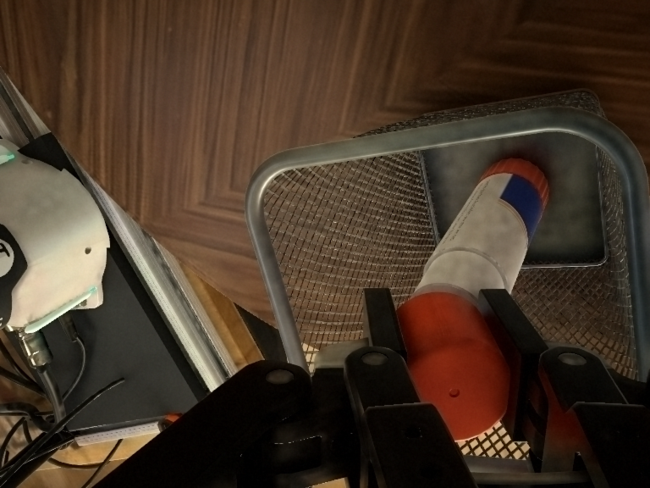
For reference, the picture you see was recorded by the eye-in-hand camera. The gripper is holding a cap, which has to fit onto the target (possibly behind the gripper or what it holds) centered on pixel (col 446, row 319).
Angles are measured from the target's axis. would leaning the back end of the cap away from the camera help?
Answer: yes
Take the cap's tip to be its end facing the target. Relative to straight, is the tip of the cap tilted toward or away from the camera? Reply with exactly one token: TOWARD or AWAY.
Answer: AWAY
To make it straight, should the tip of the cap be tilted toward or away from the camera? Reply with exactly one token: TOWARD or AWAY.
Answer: TOWARD
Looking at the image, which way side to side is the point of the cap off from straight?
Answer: Left
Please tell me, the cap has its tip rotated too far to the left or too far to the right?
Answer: Too far to the left.
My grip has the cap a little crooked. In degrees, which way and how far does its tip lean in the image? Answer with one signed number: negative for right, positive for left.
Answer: 20°
